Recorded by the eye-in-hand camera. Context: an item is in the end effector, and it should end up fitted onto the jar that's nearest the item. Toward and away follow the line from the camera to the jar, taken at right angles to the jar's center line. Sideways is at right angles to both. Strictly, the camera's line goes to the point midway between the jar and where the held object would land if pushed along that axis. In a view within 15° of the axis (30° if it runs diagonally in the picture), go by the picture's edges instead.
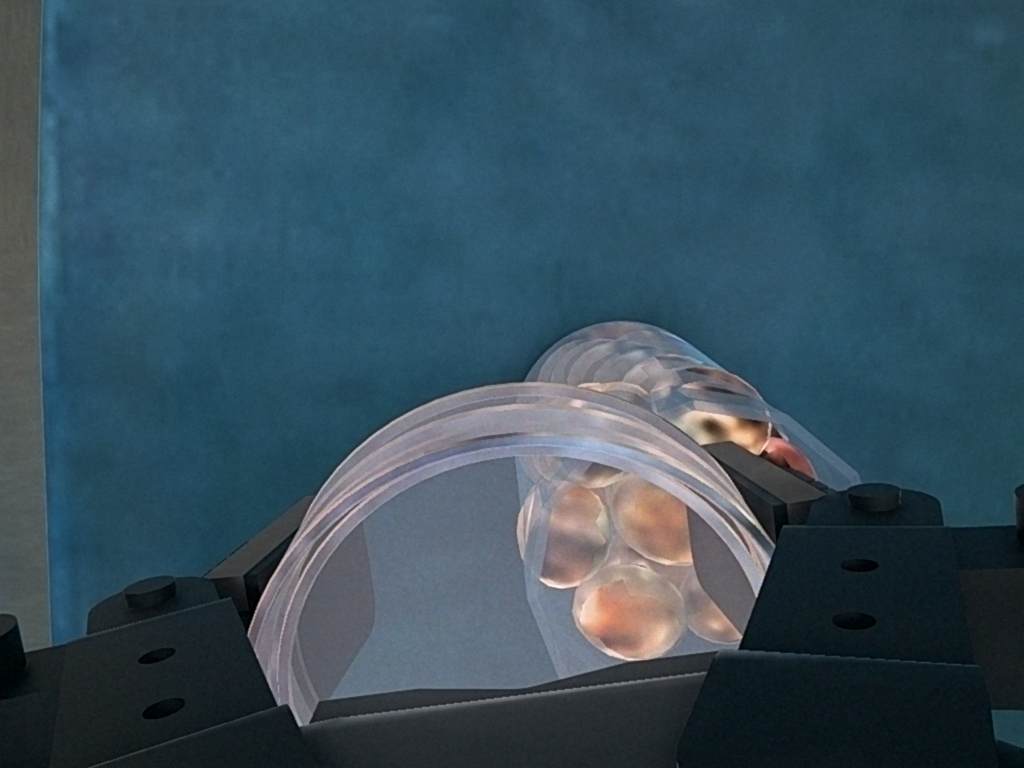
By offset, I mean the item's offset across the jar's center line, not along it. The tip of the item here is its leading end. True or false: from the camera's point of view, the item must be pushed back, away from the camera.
True
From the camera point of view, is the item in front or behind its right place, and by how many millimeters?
In front, 12 mm
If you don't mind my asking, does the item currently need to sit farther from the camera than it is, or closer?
farther
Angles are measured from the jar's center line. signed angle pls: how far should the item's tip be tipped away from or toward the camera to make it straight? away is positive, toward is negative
+6°
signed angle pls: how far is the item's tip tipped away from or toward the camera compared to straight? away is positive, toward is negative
-6°
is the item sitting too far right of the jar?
no
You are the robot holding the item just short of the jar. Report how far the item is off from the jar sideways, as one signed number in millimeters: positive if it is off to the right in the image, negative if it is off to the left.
-22 mm
